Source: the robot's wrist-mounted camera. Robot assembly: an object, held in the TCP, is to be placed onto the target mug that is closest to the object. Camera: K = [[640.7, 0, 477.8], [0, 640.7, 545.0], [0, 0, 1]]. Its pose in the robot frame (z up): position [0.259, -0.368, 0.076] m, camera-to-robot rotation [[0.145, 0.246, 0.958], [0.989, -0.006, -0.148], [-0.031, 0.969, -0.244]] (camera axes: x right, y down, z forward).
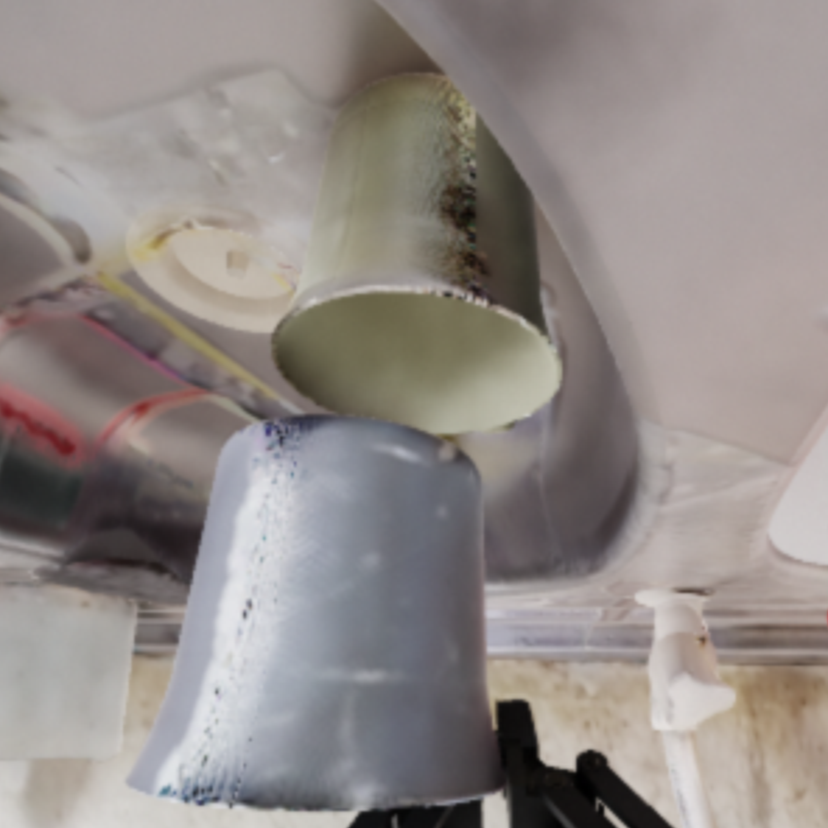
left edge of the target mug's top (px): (271, 361)
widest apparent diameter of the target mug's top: 292 px
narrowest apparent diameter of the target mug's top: 145 px
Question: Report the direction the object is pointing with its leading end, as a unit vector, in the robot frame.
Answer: [-0.03, 0.01, -1.00]
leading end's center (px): (357, 454)
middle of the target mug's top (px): (418, 377)
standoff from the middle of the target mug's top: 32.5 mm
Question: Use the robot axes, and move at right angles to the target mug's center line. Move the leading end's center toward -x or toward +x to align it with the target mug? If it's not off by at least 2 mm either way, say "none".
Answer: +x
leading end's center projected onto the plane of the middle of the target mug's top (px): (366, 349)
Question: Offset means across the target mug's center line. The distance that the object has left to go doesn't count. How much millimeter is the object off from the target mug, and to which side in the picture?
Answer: 16.1 mm to the left
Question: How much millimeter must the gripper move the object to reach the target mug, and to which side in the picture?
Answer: 16.1 mm to the right
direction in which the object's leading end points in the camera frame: [0.03, -0.98, 0.21]
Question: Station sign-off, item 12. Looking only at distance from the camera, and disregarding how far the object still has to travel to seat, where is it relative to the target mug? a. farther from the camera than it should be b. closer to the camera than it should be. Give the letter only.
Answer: b
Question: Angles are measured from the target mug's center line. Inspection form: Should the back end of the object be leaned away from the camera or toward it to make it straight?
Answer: The back end should be leaned 1.9° toward the camera.
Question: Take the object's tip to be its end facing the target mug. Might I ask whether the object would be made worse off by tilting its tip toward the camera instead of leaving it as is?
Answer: Yes
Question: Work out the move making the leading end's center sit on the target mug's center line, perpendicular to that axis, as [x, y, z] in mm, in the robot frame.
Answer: [16.9, 11.5, 0.0]
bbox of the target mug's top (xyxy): [270, 288, 561, 435]
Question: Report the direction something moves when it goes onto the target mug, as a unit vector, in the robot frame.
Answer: [0.00, 0.00, -1.00]
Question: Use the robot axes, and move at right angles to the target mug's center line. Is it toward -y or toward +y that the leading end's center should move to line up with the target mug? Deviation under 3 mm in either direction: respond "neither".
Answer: +y
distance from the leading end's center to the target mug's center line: 20.4 mm
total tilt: 1.9°
